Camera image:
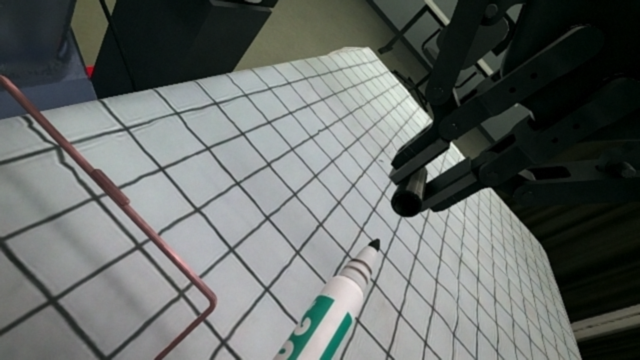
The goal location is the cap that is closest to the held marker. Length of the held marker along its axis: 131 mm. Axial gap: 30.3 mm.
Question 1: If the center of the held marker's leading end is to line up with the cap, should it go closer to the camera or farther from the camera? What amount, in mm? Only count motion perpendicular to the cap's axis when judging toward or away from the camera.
Closer, 5.2 mm
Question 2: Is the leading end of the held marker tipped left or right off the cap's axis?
Right
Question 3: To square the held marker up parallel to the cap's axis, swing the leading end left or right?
Left
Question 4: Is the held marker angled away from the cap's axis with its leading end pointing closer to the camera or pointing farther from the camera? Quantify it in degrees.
Closer, 14.2 degrees
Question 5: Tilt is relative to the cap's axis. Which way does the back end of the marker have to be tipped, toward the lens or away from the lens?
Toward the lens
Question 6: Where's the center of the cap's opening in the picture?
(405, 204)
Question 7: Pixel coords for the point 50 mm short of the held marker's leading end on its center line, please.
(320, 331)
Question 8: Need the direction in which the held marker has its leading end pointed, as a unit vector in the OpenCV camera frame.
[0.54, -0.54, 0.65]
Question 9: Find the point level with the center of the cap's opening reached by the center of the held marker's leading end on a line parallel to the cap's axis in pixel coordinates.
(391, 208)
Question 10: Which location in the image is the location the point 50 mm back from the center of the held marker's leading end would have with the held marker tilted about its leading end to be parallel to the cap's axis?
(344, 323)
